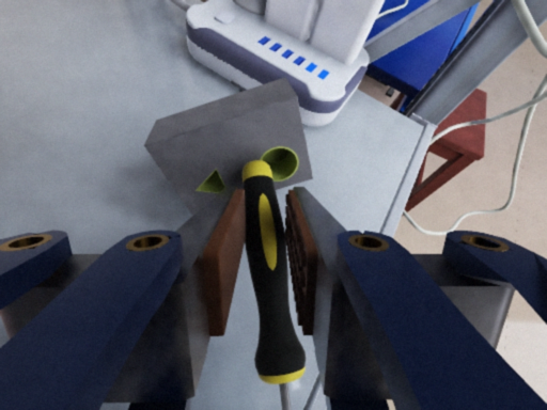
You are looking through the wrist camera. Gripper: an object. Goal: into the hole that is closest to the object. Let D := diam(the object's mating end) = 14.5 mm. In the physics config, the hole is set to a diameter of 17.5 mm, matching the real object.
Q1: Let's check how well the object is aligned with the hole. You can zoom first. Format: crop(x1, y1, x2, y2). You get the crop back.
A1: crop(160, 70, 360, 270)
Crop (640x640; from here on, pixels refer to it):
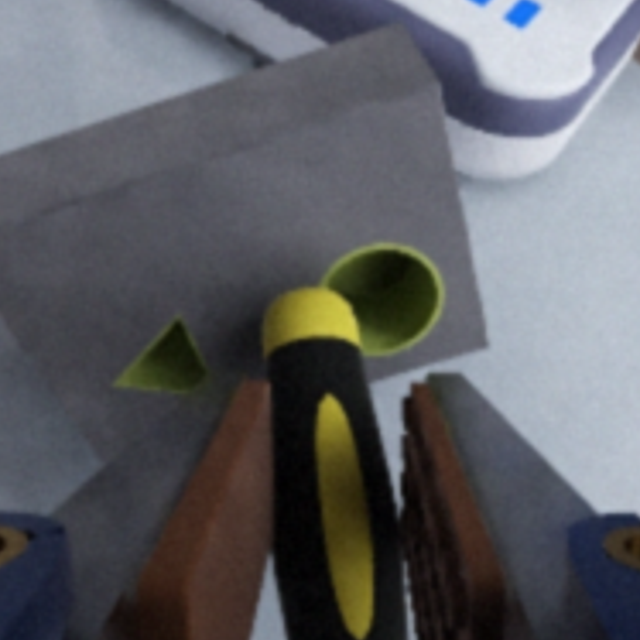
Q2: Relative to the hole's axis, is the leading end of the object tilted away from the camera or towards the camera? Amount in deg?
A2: towards, 28 deg
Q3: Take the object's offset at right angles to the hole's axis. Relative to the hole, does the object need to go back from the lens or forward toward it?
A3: Back from the lens, 4 mm.
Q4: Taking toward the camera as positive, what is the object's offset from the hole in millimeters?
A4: 4 mm
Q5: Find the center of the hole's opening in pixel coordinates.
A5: (380, 302)
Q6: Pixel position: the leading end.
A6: (305, 300)
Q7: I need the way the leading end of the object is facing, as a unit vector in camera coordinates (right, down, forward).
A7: [-0.13, -0.93, 0.35]
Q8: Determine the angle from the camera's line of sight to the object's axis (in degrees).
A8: 60 deg
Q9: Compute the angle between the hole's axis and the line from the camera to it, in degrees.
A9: 34 deg
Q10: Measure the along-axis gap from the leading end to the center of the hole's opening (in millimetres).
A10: 2 mm
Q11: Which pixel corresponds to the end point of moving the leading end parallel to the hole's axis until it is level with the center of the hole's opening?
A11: (304, 294)
